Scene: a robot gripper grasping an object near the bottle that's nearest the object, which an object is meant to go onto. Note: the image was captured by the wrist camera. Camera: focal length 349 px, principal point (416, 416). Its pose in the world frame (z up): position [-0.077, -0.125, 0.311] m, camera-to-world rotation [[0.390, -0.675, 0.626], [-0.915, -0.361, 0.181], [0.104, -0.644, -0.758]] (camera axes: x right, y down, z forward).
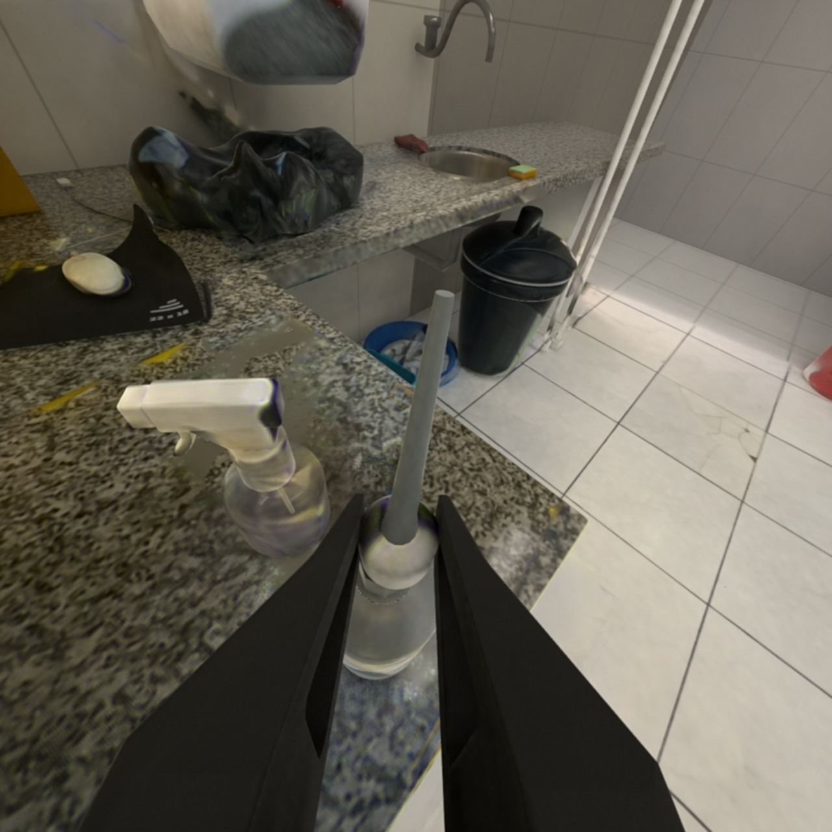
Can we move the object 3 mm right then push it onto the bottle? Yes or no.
No. That move goes the wrong way. Tilt the object's tail end 4° farther from the camera, pivoting on its lower end. Move the object 3 mm left. Then push it straight on.
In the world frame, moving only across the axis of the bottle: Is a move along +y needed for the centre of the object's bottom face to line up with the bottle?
Yes
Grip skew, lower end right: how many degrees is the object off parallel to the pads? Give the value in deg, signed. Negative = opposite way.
0
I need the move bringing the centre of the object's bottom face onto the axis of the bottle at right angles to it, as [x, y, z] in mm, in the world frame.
[-0.9, 3.4, 0.0]
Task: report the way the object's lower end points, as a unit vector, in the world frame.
[0.07, 0.00, -1.00]
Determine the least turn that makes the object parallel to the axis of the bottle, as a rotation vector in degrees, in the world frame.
[0, 4, 0]
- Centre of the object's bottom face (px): (397, 549)
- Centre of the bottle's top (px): (386, 557)
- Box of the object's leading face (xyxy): [360, 514, 433, 589]
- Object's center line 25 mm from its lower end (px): (400, 524)
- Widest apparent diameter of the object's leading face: 75 px
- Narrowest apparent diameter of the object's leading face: 72 px
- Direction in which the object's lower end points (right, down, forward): [-0.08, 0.59, 0.80]
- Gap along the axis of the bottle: 10 mm
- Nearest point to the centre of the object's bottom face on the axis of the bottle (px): (387, 547)
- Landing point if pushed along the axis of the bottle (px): (395, 559)
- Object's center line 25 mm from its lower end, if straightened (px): (402, 519)
